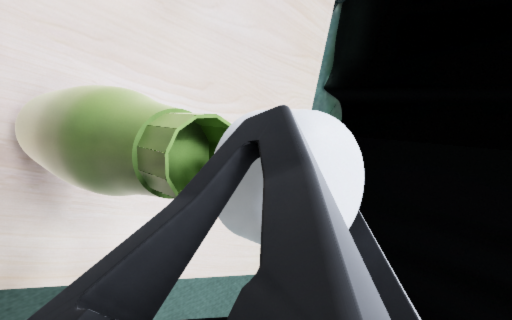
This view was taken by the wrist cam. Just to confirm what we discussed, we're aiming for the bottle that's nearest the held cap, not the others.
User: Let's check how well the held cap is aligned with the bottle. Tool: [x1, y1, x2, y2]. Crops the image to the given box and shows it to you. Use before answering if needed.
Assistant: [70, 40, 350, 320]
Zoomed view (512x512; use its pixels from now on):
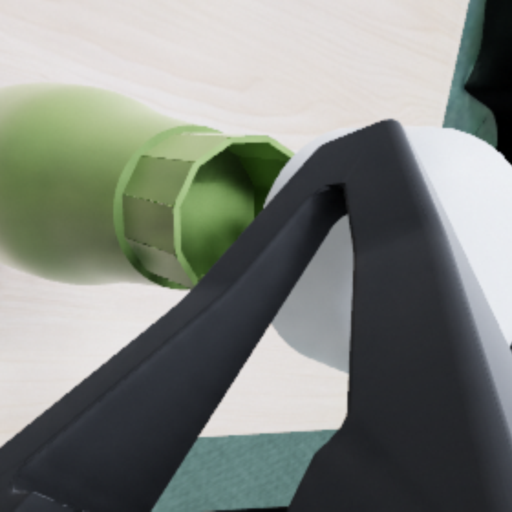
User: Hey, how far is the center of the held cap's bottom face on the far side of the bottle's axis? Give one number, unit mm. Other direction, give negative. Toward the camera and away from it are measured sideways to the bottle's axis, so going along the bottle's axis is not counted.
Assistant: 2.5
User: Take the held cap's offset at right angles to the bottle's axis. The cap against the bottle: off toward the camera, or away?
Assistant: away
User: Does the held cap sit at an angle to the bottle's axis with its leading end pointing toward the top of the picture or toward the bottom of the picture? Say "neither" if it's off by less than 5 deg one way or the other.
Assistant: neither
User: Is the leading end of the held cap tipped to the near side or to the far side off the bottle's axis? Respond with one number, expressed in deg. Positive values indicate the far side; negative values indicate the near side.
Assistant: 0
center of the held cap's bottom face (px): (351,245)
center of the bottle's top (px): (251,220)
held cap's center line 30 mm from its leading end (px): (487,273)
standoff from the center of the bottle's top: 29.6 mm
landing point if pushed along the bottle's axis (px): (260,224)
